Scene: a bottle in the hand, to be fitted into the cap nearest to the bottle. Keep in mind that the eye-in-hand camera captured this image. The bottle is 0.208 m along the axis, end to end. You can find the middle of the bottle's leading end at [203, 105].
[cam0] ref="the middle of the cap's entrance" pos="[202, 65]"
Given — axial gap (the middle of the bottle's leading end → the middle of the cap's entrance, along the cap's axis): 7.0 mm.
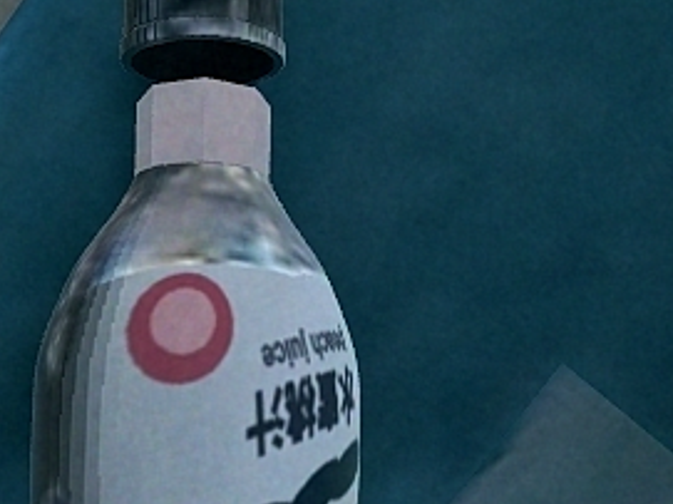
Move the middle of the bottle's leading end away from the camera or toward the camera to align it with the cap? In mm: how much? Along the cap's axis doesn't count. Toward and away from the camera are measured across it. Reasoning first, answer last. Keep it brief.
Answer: Leading end at [203, 105], cap at [202, 65]
Gap along the axis ≈ 7.0 mm
Pushed straight in, it lands at [204, 70]
Its miss has a component of 4.5 px away from the camera
Scale that way ≈ 1.59 px/mm
Offset = 4.5 / 1.59 = 2.8 mm
Final answer: toward, 2.8 mm
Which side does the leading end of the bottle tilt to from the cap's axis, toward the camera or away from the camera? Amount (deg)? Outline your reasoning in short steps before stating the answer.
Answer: If it were straight, the bottle would be seen about 75° from end-on
It's seen about 70° from end-on
Its back end leans 75 - 70 = 5° toward the camera, so its leading end points away from the camera
Final answer: away, 5°
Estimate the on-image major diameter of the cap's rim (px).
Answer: 144 px
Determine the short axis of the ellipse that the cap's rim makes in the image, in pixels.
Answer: 48 px
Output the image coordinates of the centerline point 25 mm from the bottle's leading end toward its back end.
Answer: [201, 224]
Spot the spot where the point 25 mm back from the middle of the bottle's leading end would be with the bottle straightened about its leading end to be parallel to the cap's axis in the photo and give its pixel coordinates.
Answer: [203, 226]
